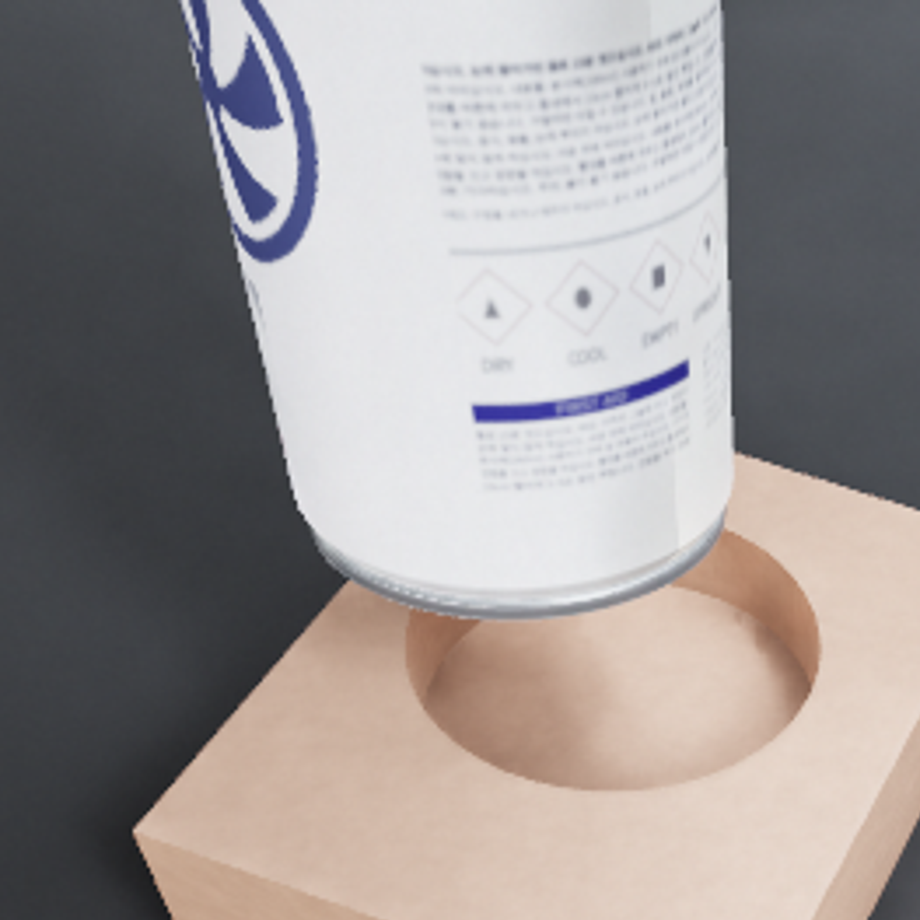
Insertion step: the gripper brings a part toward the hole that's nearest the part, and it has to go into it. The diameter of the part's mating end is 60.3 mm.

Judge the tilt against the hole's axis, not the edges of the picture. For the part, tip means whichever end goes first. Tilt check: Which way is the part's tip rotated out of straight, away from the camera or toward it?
The tip is rotated 9° toward the camera.

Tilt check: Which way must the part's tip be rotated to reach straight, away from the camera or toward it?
The tip must be rotated 9° away from the camera.

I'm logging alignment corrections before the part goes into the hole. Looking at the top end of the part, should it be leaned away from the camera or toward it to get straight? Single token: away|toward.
toward

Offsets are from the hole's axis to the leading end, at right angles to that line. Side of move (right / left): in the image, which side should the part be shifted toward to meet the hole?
Right

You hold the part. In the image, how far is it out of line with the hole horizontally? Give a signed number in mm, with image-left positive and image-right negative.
+11.6 mm

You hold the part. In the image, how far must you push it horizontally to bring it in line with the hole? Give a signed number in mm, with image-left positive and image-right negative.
-11.6 mm

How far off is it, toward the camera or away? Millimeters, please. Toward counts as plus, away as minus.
+4.1 mm
